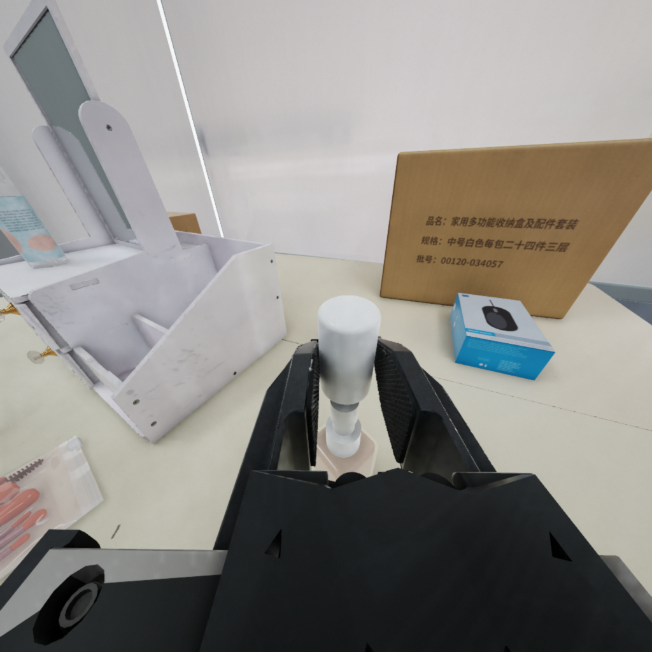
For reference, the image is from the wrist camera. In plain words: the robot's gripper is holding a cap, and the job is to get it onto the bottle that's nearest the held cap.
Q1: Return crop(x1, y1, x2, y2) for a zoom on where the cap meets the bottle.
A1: crop(260, 270, 410, 420)
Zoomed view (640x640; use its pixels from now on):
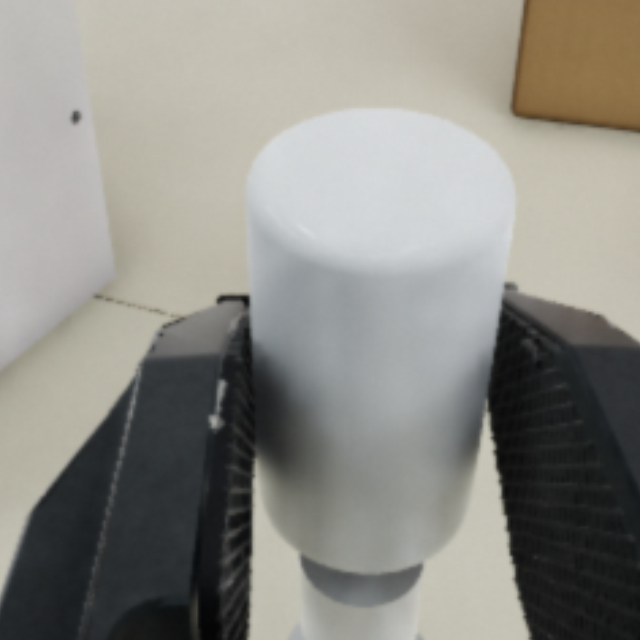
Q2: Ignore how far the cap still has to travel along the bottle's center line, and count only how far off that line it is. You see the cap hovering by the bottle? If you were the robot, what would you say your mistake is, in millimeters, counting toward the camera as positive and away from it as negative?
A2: -3.1 mm
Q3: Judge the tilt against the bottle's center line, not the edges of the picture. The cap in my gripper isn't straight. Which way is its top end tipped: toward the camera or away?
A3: Toward the camera.
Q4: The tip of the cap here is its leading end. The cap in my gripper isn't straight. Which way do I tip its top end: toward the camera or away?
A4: Away from the camera.
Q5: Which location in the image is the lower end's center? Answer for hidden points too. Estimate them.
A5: (363, 480)
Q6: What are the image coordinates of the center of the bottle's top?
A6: (361, 547)
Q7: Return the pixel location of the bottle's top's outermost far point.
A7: (363, 497)
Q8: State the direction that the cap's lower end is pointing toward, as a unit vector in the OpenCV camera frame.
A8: [0.02, 0.78, 0.62]
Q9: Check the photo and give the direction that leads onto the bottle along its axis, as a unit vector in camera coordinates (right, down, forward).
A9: [0.02, 0.83, 0.56]
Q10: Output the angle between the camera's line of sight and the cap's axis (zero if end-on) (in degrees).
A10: 37.1°
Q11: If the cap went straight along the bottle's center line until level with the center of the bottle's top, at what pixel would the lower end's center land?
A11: (361, 525)
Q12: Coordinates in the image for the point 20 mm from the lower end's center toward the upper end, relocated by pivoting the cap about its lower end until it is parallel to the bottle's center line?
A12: (369, 344)
